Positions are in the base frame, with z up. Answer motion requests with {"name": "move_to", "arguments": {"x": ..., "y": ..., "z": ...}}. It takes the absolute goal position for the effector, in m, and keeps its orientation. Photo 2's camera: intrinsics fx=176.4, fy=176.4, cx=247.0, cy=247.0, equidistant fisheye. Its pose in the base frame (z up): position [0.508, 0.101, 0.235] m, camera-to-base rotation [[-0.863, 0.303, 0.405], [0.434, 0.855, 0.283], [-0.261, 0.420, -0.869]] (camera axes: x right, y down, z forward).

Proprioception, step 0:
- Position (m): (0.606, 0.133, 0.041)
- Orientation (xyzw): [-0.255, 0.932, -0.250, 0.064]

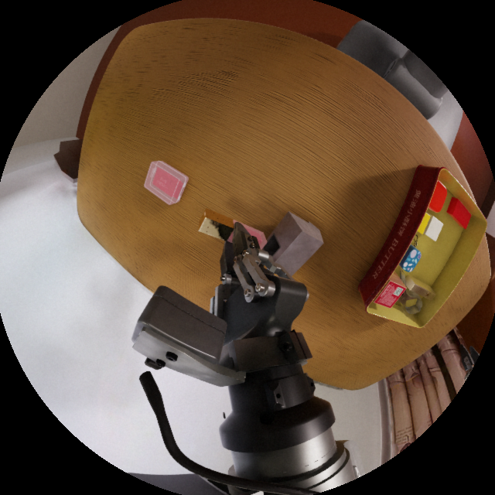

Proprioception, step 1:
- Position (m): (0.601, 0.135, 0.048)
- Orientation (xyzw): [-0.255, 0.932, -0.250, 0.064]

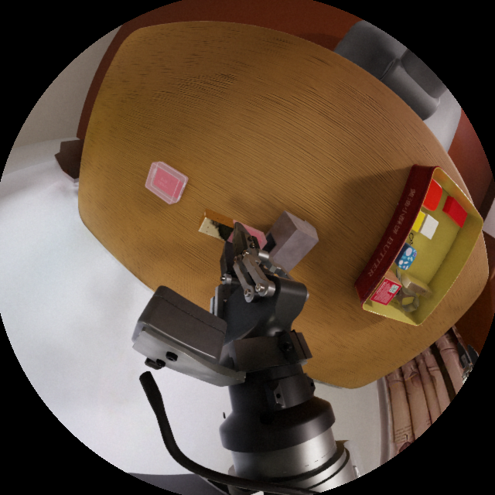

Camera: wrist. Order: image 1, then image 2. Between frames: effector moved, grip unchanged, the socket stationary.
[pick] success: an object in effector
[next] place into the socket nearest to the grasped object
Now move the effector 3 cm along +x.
{"name": "move_to", "arguments": {"x": 0.631, "y": 0.135, "z": 0.048}}
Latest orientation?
[-0.255, 0.932, -0.250, 0.064]
